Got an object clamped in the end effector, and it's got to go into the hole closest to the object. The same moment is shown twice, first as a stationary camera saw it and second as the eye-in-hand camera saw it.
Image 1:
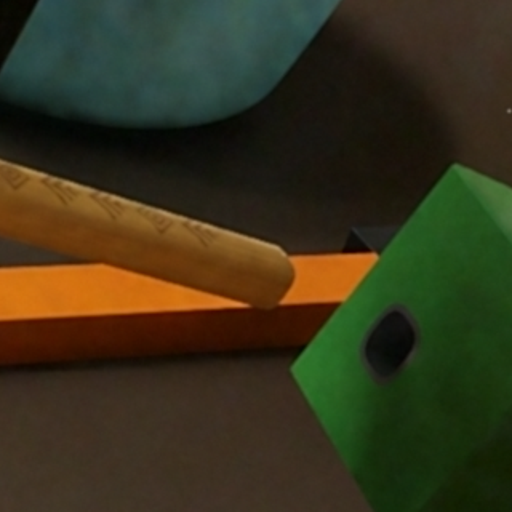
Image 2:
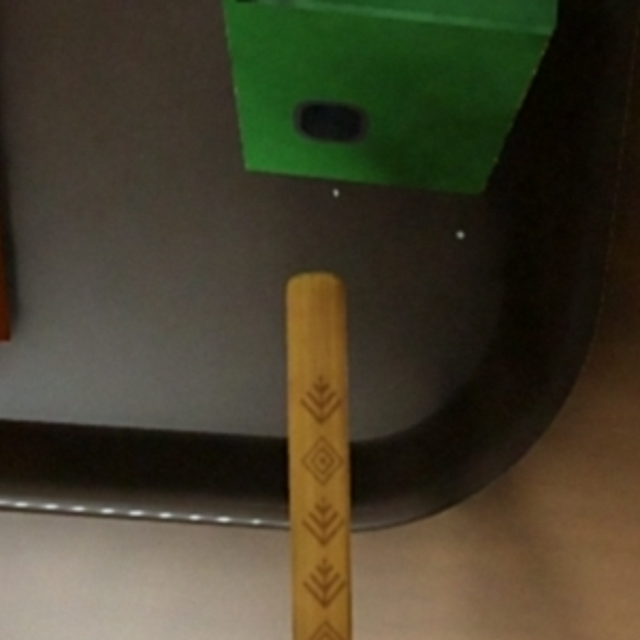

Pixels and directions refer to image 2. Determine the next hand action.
Swing the object's back end 7° left, pivoting on its leading end. Shift the object 3 mm farther from the camera. Then push it straight in.
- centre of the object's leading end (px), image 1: (276, 279)
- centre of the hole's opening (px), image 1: (389, 344)
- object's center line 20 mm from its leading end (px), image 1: (152, 243)
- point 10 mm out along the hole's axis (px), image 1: (331, 322)
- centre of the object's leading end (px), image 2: (315, 280)
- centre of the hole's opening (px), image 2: (330, 123)
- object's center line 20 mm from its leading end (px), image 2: (318, 445)
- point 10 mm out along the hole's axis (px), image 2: (322, 199)
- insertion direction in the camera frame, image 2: [0.10, -0.99, 0.09]
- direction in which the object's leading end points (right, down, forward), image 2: [-0.02, -1.00, 0.09]
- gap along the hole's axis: 22 mm
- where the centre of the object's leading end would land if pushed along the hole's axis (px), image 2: (333, 110)
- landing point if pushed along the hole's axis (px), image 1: (404, 328)
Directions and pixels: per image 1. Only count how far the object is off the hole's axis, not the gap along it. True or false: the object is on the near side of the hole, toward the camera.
True
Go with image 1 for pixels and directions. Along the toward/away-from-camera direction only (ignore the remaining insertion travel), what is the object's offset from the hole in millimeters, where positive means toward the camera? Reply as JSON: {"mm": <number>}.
{"mm": 2}
